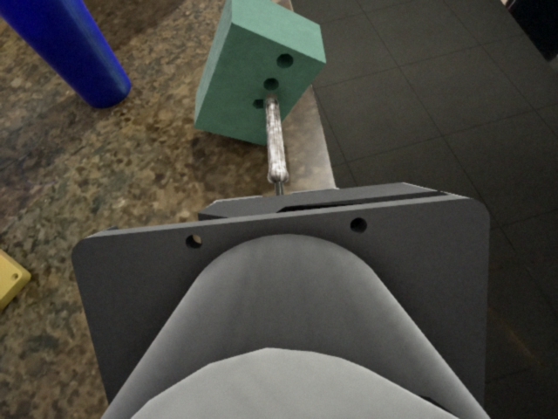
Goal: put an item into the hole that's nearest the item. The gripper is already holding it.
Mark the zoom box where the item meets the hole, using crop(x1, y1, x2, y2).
crop(230, 60, 330, 160)
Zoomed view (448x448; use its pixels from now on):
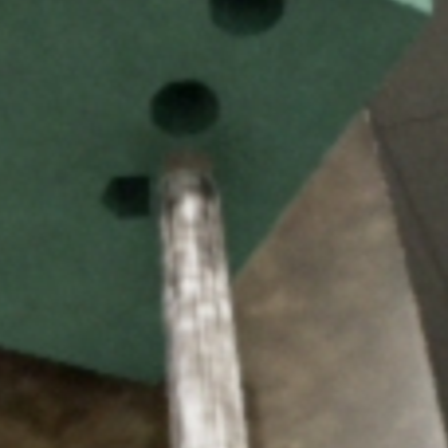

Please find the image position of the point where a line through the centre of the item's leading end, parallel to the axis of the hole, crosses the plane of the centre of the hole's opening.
[182, 142]

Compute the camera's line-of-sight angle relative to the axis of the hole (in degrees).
43.2 degrees

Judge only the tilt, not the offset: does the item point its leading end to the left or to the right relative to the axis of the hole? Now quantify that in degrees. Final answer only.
Left, 1.0 degrees

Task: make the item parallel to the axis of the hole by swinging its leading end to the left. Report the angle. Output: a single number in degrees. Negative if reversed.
-1.0

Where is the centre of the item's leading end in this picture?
[183, 162]

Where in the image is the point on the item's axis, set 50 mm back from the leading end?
[207, 418]

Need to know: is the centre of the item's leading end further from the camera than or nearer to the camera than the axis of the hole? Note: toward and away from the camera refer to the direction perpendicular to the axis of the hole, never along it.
Further

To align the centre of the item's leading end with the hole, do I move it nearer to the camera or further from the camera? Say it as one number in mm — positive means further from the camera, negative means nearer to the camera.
-7

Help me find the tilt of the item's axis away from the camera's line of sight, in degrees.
45.3 degrees

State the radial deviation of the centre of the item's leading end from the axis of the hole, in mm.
7 mm
